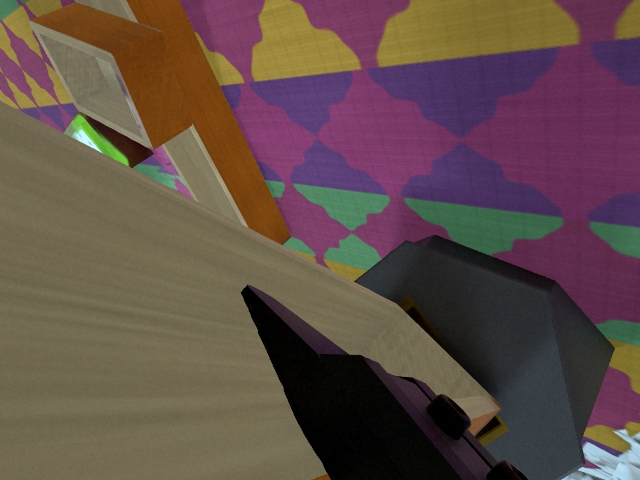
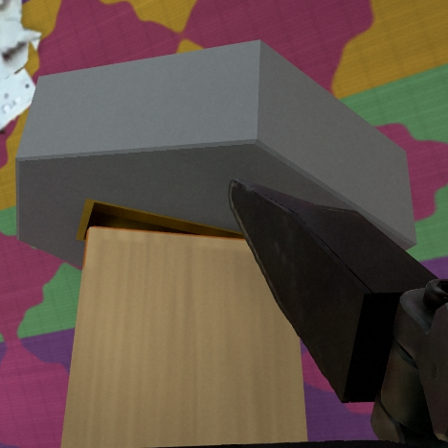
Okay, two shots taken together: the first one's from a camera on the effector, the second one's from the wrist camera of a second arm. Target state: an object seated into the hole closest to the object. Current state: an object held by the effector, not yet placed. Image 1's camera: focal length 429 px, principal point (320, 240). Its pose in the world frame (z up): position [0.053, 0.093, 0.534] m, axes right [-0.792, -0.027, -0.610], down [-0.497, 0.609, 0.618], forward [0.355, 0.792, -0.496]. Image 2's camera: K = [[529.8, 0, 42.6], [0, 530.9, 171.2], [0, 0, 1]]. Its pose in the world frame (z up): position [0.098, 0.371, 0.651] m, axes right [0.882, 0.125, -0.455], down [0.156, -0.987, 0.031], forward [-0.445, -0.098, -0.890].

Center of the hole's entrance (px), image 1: (422, 379)
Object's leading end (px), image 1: (421, 376)
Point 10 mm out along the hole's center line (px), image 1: (418, 380)
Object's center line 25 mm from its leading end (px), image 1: (407, 375)
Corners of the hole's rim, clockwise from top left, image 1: (356, 341), (410, 301), (502, 425), (437, 467)
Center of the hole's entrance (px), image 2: (179, 242)
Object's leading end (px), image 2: (181, 252)
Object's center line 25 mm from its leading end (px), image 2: (180, 311)
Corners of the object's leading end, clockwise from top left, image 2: (88, 225), (291, 242), (267, 277), (94, 260)
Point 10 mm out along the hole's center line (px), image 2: (177, 265)
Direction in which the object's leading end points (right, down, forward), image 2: [0.15, -0.86, 0.48]
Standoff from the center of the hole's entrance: 3.6 mm
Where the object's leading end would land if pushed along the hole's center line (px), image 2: (182, 244)
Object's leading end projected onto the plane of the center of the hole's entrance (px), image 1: (422, 376)
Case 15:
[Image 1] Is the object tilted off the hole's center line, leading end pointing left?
No
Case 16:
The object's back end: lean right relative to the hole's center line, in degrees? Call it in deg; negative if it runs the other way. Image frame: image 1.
-3
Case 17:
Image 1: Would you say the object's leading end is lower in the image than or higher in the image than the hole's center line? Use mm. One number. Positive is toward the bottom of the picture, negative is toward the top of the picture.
-1.7
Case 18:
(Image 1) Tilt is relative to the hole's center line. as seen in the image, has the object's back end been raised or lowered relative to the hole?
it's been raised.
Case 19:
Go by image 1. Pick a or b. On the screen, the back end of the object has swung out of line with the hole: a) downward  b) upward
b
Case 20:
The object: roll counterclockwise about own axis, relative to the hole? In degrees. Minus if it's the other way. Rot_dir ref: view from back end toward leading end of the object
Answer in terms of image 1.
10
